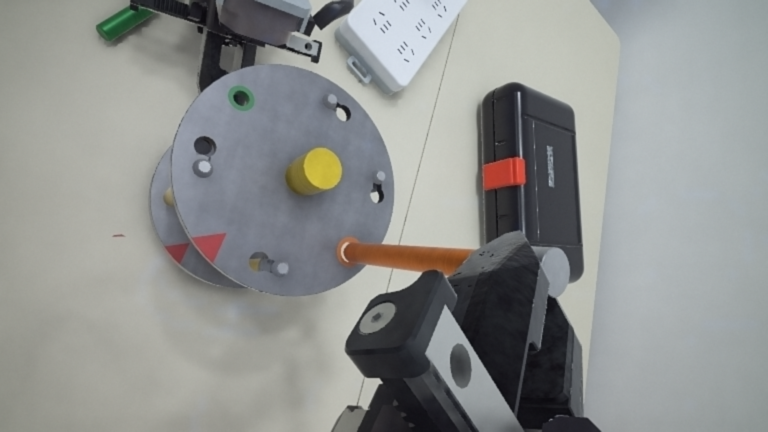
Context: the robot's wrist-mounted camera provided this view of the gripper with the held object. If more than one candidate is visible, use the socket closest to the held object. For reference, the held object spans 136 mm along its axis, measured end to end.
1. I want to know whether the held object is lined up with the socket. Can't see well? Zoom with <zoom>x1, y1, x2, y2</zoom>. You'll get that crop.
<zoom>320, 190, 420, 290</zoom>
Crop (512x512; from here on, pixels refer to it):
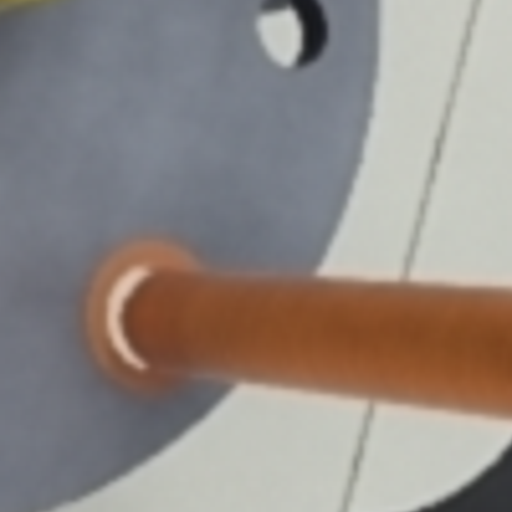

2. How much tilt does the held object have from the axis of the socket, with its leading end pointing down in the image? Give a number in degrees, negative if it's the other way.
-5

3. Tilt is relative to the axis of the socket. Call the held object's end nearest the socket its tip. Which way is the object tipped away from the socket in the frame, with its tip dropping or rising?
rising

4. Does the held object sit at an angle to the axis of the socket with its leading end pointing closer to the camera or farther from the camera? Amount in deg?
farther, 1°

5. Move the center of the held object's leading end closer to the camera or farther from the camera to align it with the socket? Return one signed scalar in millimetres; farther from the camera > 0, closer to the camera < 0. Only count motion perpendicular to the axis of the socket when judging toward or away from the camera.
+1.8

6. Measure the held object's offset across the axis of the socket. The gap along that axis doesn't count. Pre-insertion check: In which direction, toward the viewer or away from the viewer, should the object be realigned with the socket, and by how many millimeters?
Away from the viewer, 1.8 mm

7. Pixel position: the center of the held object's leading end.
(151, 318)

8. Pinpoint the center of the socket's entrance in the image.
(154, 316)

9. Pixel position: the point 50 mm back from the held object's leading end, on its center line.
(401, 343)

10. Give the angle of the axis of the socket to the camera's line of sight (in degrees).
30°

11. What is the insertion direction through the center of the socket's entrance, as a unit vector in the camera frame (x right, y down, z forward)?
[-0.58, 0.11, 0.81]

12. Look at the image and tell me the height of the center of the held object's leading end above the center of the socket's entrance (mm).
2.5 mm

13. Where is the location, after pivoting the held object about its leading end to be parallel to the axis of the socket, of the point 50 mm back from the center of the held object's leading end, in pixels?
(409, 301)

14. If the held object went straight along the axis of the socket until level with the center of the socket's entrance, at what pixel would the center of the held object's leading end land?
(140, 319)
